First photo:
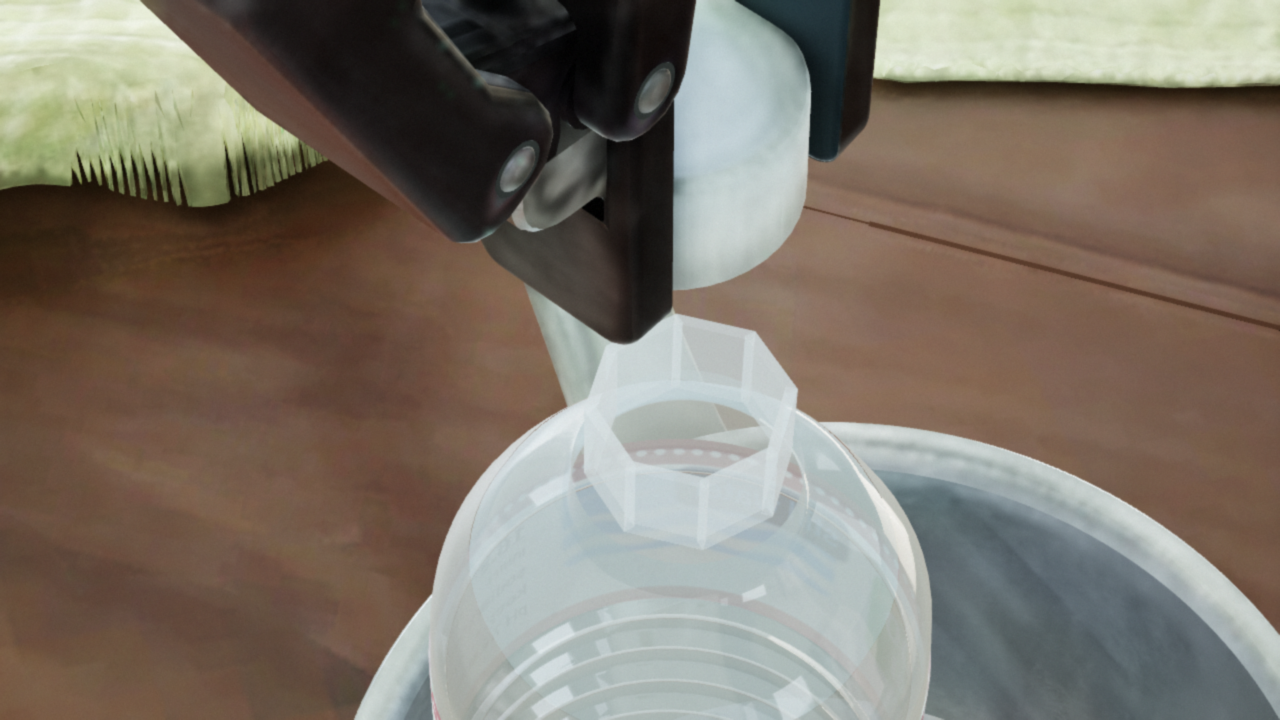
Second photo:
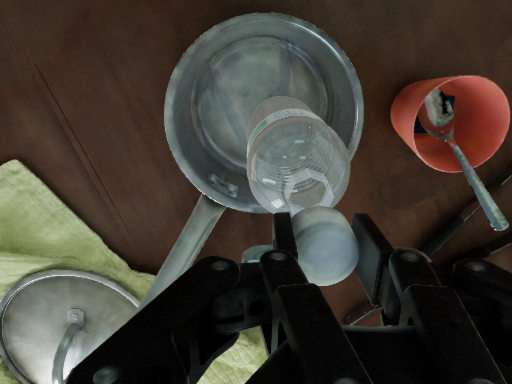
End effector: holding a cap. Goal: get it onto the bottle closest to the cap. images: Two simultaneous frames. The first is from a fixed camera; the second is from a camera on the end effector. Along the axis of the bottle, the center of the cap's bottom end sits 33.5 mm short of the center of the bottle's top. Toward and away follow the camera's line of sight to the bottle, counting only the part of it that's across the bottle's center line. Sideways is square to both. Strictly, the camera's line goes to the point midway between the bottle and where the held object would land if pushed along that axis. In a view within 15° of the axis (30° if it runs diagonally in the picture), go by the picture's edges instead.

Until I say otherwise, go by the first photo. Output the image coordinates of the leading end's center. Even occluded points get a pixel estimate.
(667, 181)
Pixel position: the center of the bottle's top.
(690, 399)
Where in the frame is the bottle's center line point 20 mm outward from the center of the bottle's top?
(695, 293)
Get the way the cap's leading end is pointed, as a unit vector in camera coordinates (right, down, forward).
[-0.01, 0.59, 0.81]
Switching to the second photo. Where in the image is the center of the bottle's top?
(309, 198)
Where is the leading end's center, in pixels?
(316, 237)
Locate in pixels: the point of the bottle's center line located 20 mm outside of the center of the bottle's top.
(316, 213)
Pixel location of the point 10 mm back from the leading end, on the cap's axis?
(320, 248)
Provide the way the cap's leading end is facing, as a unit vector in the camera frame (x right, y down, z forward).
[-0.02, -0.34, 0.94]
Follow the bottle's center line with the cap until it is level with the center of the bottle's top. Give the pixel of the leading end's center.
(306, 208)
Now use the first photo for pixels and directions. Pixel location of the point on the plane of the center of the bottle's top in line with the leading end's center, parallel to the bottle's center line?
(661, 364)
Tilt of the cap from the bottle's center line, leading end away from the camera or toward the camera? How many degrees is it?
0°
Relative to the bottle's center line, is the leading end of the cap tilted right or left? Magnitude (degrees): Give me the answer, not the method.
0°
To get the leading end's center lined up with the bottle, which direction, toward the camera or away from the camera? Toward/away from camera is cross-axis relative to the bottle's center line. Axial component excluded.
Toward
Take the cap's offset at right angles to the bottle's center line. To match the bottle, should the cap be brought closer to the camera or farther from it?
Closer
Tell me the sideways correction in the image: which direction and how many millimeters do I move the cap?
Right, 3.6 mm
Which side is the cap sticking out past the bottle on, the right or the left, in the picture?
left
